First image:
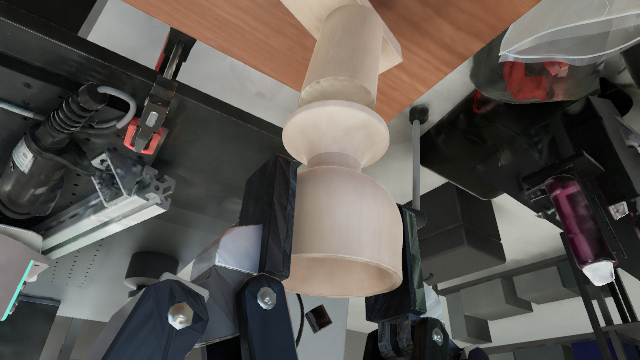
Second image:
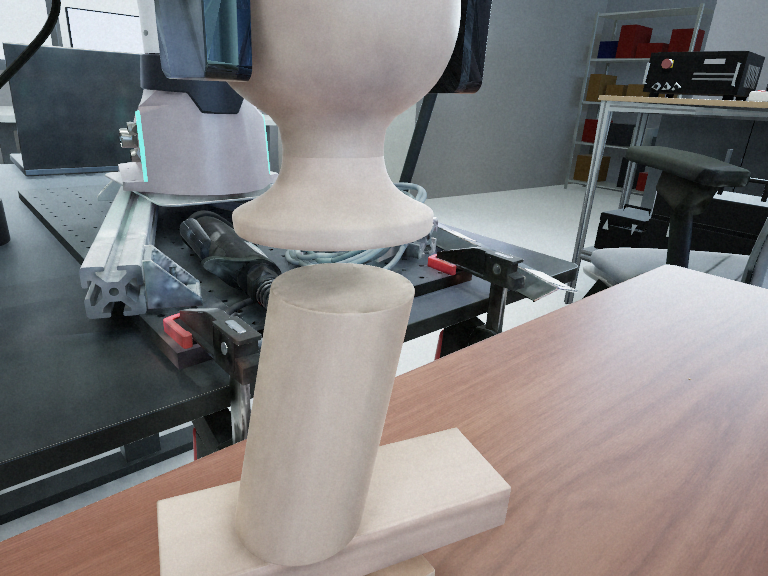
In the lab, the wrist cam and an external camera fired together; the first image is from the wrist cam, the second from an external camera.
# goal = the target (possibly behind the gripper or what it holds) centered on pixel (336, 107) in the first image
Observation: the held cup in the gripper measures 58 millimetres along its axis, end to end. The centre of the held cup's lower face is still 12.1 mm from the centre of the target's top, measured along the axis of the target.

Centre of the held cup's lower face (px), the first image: (335, 134)
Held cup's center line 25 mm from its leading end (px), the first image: (332, 190)
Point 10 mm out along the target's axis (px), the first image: (336, 126)
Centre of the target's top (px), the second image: (343, 284)
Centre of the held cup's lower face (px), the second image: (335, 229)
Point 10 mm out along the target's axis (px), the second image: (344, 240)
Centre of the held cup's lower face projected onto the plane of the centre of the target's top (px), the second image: (333, 282)
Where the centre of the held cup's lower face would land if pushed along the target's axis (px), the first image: (335, 111)
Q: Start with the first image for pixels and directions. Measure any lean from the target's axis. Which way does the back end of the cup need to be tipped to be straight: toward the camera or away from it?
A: The back end needs to be tipped toward the camera.
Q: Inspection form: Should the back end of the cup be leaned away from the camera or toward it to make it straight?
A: The back end should be leaned 3° toward the camera.
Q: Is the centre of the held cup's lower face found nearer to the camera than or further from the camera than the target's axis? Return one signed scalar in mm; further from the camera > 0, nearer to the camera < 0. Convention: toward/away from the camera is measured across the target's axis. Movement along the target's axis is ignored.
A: 2
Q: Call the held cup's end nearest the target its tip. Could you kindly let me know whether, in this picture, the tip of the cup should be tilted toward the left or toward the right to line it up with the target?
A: The tip should be tilted toward the left.
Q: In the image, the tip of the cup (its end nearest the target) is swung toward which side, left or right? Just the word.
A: right
